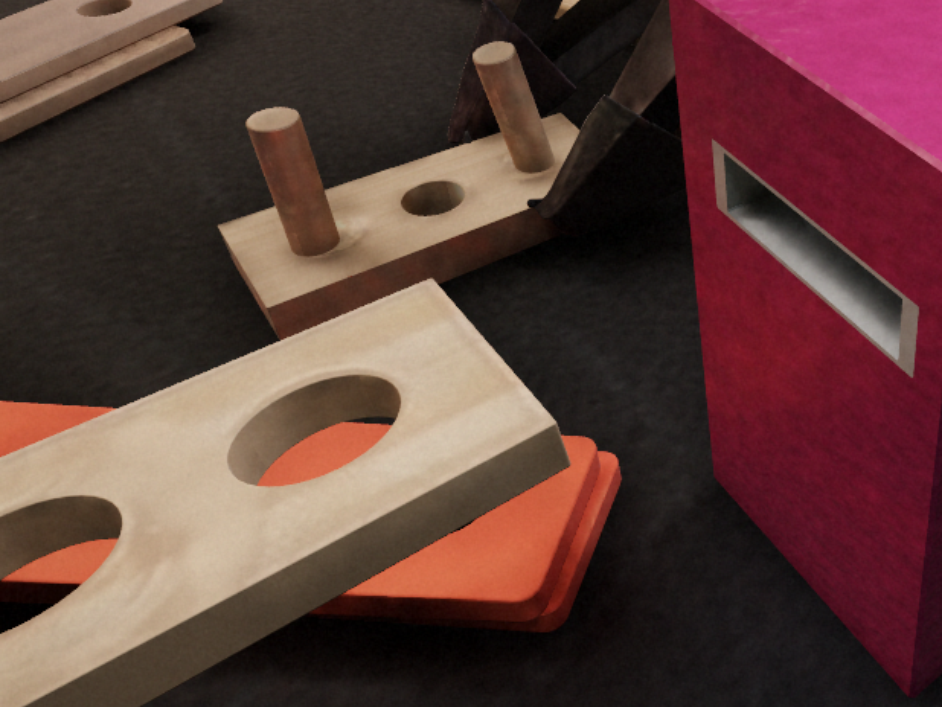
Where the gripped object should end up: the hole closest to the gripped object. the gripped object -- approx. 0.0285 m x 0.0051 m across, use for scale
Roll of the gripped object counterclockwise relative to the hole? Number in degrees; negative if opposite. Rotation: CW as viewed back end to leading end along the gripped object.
+8

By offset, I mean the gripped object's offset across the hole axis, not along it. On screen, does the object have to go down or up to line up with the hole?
Down

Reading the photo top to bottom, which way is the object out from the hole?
Toward the top

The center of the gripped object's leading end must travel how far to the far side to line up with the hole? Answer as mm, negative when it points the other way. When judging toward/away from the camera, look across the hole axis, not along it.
+1.8

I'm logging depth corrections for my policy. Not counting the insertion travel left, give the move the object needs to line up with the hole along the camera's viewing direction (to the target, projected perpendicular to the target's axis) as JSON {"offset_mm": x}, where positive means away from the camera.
{"offset_mm": 1.8}

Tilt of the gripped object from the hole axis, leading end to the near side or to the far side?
Near side

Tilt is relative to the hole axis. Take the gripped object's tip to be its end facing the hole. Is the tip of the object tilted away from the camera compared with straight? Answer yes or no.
no

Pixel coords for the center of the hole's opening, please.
(806, 251)

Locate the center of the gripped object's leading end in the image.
(498, 363)

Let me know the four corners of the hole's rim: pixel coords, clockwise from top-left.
(723, 152), (902, 298), (898, 361), (727, 212)

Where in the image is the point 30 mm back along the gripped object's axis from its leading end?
(99, 555)

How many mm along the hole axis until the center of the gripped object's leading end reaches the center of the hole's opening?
33.9 mm

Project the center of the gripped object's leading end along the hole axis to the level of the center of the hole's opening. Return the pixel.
(800, 223)

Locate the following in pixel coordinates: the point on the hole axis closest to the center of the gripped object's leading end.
(509, 395)
